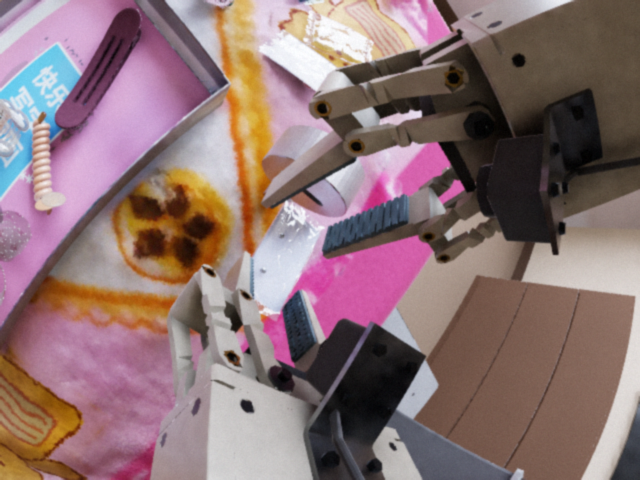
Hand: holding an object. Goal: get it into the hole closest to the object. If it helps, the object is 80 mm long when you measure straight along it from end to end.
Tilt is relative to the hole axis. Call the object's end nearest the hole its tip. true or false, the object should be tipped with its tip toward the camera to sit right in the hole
true

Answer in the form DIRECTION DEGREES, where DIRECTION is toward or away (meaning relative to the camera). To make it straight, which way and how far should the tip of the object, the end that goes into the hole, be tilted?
toward 10

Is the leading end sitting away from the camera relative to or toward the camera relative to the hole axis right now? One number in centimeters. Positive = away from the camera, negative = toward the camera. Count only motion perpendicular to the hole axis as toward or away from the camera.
1.91

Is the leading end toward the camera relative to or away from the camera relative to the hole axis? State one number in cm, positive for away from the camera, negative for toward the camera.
1.91

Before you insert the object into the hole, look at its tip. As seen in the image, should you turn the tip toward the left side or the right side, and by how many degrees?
The right side, 2 degrees

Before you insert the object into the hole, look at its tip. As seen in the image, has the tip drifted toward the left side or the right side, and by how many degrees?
The left side, 2 degrees

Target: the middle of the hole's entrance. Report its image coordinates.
(302, 188)

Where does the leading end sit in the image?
(307, 212)

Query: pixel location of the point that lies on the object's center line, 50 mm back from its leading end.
(274, 269)

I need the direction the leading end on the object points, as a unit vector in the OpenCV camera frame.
[0.42, -0.81, 0.40]

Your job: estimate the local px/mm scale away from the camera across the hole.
0.5

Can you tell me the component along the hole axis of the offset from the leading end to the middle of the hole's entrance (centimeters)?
0.59 cm
